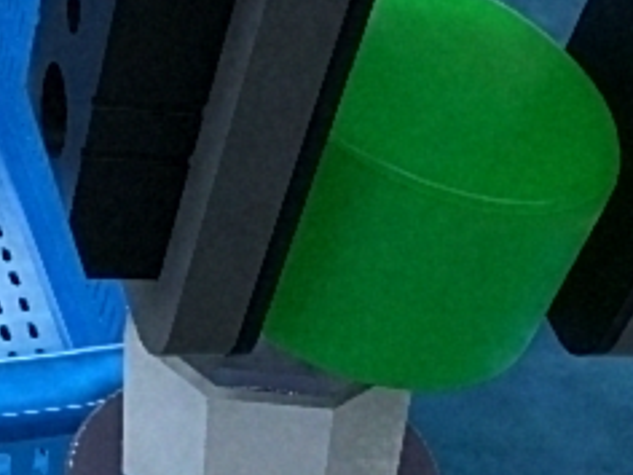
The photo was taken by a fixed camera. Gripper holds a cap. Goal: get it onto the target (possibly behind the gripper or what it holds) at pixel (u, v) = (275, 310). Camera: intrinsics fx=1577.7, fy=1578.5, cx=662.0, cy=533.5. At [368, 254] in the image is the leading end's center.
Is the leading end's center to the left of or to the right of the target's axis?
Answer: right

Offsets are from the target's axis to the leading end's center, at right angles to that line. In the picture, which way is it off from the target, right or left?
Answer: right

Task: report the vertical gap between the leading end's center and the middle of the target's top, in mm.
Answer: 6

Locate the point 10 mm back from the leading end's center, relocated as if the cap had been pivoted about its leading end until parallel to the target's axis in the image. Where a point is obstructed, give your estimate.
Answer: [383, 153]

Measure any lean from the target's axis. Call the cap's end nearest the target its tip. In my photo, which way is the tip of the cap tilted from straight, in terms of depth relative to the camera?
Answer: Away from the camera

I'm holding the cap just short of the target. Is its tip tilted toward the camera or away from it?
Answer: Away from the camera.

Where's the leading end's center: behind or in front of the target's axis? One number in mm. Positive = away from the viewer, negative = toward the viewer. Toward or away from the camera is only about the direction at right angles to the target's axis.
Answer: 2

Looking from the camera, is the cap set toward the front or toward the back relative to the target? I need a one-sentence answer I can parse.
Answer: It is set toward the back.

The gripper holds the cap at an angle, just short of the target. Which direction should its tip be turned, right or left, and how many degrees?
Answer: Right, 11.6 degrees

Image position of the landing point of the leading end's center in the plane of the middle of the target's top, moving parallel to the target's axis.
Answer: [361, 306]

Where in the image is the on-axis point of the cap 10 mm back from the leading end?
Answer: [407, 164]
